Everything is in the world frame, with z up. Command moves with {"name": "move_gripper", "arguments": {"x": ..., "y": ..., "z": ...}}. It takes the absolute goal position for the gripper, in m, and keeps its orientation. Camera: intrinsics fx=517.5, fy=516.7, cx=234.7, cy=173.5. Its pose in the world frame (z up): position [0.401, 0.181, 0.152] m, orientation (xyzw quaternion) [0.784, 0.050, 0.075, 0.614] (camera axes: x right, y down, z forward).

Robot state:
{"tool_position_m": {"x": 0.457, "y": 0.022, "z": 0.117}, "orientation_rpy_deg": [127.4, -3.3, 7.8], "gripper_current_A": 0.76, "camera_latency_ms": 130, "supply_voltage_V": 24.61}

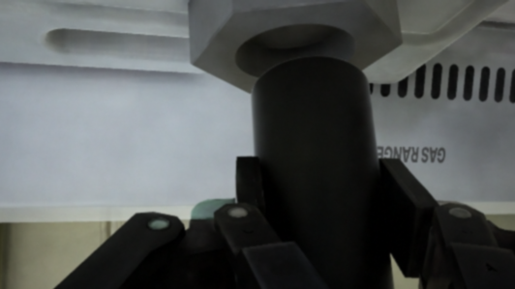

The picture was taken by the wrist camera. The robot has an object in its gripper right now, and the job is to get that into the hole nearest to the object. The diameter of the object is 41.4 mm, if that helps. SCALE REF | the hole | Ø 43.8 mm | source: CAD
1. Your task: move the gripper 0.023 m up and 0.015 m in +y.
{"name": "move_gripper", "arguments": {"x": 0.457, "y": 0.037, "z": 0.140}}
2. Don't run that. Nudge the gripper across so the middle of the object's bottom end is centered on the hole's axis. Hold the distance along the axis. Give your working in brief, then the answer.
Now at {"x": 0.457, "y": 0.022, "z": 0.117}
Move by {"x": -0.003, "y": -0.002, "z": 0.000}
x: 0.457 - 0.003 = 0.454
y: 0.022 - 0.002 = 0.020
z: 0.117 + 0.000 = 0.117
Answer: {"name": "move_gripper", "arguments": {"x": 0.454, "y": 0.020, "z": 0.117}}
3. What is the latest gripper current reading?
0.76 A
